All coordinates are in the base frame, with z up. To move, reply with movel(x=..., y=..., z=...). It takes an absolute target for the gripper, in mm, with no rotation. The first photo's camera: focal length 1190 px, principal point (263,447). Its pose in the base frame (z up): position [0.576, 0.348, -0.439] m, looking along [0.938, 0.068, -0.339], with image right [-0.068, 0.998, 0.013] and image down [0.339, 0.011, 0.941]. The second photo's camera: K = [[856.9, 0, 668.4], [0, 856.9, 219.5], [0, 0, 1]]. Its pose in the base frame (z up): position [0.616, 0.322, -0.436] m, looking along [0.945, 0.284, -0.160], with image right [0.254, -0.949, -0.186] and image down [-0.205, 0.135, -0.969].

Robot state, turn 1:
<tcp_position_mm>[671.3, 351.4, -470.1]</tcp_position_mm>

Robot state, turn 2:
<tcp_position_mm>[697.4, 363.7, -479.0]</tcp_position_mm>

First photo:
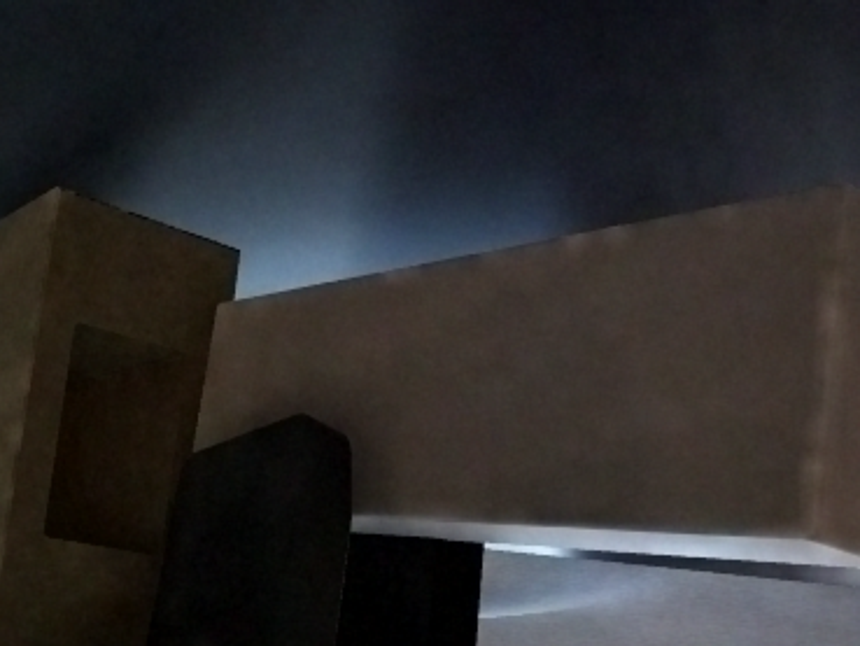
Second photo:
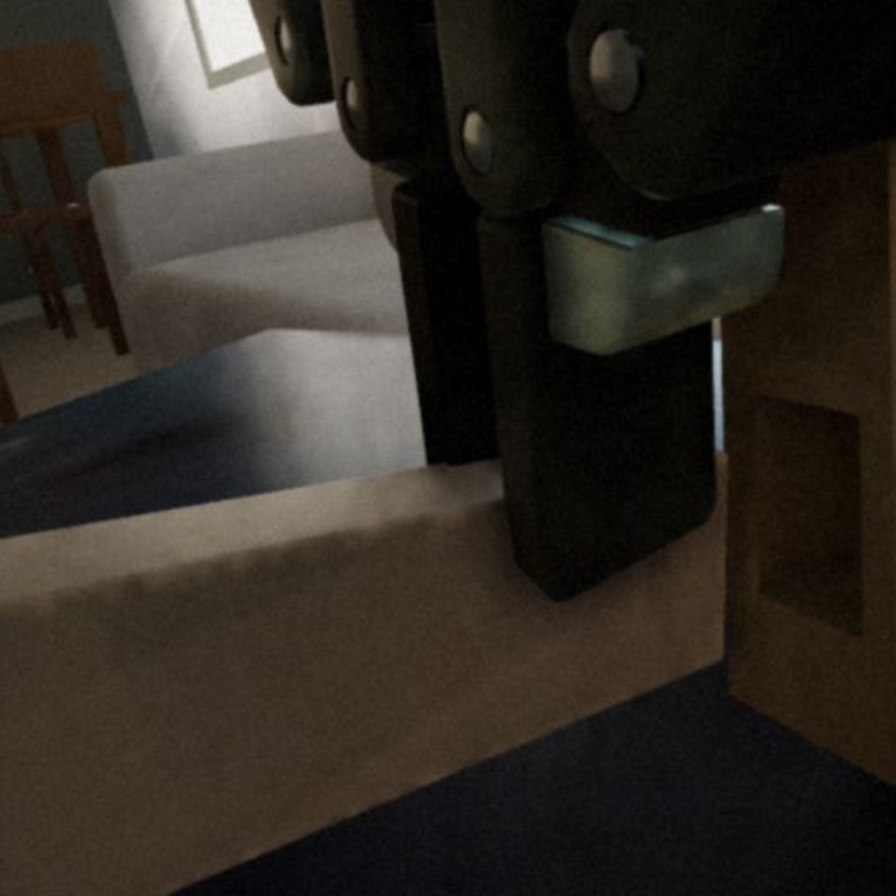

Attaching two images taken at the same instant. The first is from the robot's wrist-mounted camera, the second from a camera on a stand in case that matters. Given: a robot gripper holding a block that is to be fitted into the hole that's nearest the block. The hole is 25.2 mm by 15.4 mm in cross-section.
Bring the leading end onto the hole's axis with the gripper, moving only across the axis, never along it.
movel(x=691.3, y=352.0, z=-474.4)
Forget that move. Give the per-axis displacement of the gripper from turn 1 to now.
[26.1, 12.3, -8.9]
